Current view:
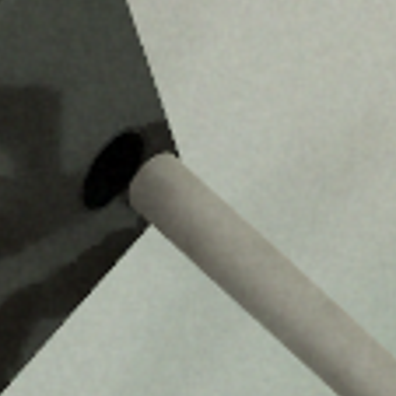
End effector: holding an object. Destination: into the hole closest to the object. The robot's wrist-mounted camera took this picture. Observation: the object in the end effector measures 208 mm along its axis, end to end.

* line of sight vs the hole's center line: 64.3°
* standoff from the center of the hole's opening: 5.0 mm
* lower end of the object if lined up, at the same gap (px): x=144, y=193
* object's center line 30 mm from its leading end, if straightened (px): x=361, y=329
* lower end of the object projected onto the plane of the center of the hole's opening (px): x=120, y=157
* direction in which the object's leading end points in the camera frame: [-0.67, -0.61, 0.42]
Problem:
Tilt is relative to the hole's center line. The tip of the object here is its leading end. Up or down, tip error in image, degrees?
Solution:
Up 6.2°
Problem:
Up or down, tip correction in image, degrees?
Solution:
Down 6.2°
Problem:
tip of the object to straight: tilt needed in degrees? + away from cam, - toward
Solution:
-7.2°
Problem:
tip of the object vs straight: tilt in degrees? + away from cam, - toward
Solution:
+7.2°
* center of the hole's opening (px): x=112, y=170
